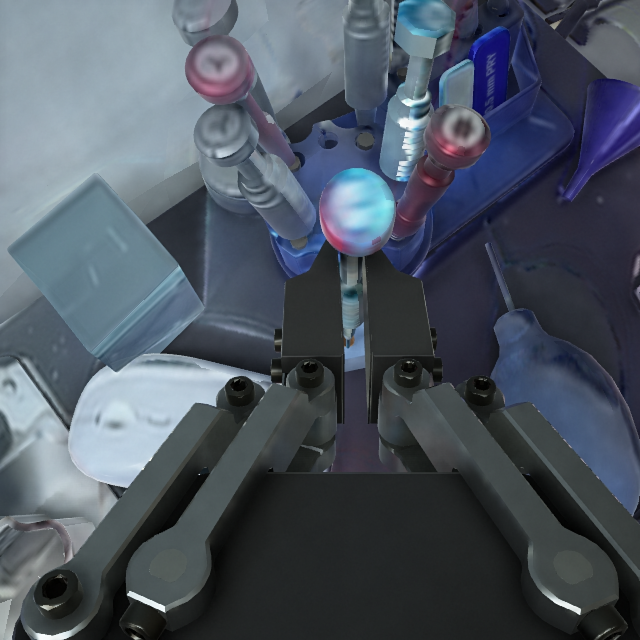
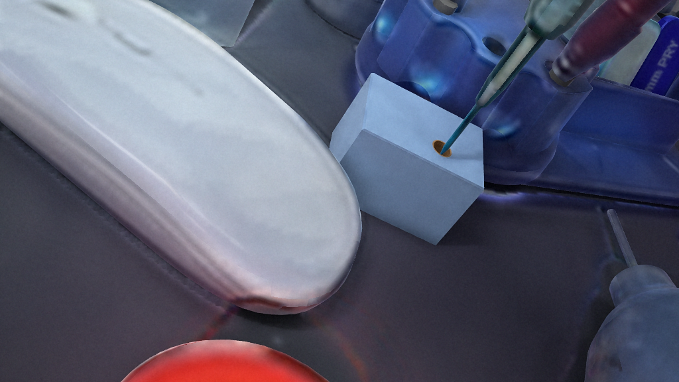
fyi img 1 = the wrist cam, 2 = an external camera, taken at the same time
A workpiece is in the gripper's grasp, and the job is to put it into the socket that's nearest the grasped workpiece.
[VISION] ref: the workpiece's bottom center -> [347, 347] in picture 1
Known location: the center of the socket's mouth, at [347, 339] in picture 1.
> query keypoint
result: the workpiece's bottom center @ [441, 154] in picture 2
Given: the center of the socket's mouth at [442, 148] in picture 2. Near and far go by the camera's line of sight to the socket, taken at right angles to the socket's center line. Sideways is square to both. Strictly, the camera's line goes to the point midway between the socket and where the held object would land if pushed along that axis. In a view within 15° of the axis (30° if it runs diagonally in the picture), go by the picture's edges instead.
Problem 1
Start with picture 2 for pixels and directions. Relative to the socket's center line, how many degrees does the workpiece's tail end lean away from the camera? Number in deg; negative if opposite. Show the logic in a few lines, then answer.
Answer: If it were straight, the workpiece would be seen about 59° from end-on
It's seen about 60° from end-on
Its tail end leans 60 - 59 = 1° further from the camera, so its bottom points nearer to the camera
Answer: 1
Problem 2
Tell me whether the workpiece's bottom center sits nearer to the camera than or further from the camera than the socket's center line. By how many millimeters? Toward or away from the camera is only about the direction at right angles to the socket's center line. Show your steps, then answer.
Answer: Picture 2: bottom at [441, 154], socket at [442, 148]
Picture 1: bottom at [347, 347], socket at [347, 339]
Let g be the gap along the axis, d the offset away from picture 2's camera, and s the offset to the right in picture 2
s ≈ 0.7 mm
In picture 2 it looks -1.3 mm out along the axis: 0.86 g + 0.51 d = -1.3
In picture 1 it looks -3.4 mm out along the axis: 0.26 g + 0.96 d - 0.09 s = -3.4
Solving: g = 0.7 mm, d = -3.7 mm
Answer: Nearer, 3.7 mm
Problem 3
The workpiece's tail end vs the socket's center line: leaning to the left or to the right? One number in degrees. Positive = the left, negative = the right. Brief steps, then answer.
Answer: Bottom at [441, 154]
30 mm back along its center line: [507, 67]
If it were straight, that would be at [507, 69]
The difference has a component of 1.5 px to the left
At about 4.18 px/mm, that's 1.5 / 4.18 = 0.4 mm
Its tail end leans asin(0.4 / 30) = 1° that way, so its bottom points to the right
Answer: 1
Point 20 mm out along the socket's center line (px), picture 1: [348, 326]
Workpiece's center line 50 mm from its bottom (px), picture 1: [348, 307]
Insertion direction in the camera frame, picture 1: [0.03, 0.29, 0.96]
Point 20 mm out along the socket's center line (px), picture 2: [484, 94]
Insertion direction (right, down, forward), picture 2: [-0.46, 0.65, 0.61]
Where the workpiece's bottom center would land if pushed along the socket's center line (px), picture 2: [439, 155]
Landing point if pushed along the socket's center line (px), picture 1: [347, 348]
